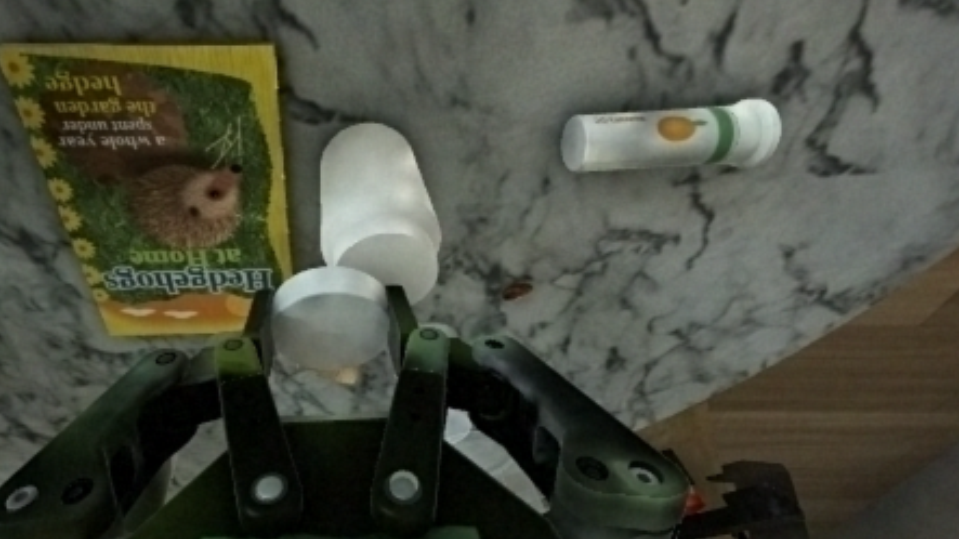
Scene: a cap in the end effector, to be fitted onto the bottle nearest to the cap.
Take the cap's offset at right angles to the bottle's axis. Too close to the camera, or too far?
Too far.

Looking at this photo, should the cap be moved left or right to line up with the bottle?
It should be moved right.

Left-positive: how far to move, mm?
-23 mm

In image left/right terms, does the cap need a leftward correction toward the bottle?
No

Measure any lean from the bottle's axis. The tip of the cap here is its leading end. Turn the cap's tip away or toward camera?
away
